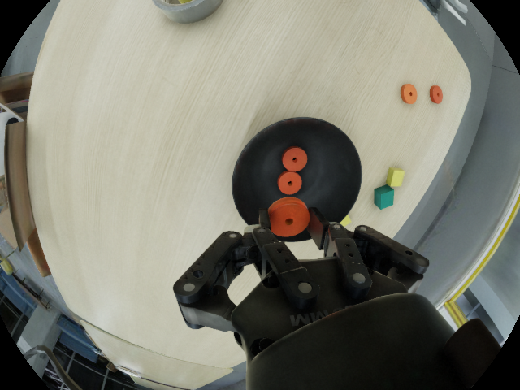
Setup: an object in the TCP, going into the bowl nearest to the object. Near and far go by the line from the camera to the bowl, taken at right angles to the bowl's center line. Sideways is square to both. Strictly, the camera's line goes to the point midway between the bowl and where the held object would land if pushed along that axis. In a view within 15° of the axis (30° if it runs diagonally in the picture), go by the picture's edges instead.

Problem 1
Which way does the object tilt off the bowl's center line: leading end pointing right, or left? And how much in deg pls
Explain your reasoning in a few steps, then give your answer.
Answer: Leading end at [287, 214]
10 mm back along its center line: [289, 221]
If it were straight, that would be at [289, 220]
The difference has a component of 0.5 px left
At about 1.18 px/mm, that's 0.5 / 1.18 = 0.4 mm
Its rear end leans asin(0.4 / 10) = 2° that way, so its leading end points right
Answer: Right, 2°
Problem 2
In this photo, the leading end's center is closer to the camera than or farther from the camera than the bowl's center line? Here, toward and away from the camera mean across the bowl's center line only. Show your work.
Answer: Leading end at [287, 214], bowl at [302, 187]
Gap along the axis ≈ 68.5 mm
Pushed straight in, it lands at [276, 184]
Its miss has a component of 14.6 px closer to the camera
Scale that way ≈ 0.74 px/mm
Offset = 14.6 / 0.74 = 19.7 mm
Answer: Closer
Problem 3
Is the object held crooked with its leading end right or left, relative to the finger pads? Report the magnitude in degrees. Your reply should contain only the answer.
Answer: 0°
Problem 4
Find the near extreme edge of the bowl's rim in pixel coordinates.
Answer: [272, 125]
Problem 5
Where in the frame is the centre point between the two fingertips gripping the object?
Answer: [287, 217]
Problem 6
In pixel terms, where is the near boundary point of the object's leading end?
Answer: [278, 198]
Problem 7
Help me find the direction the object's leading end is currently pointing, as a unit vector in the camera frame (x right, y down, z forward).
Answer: [-0.06, -0.52, 0.85]
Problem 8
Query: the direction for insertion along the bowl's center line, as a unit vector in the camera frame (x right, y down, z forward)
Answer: [-0.06, -0.44, 0.90]
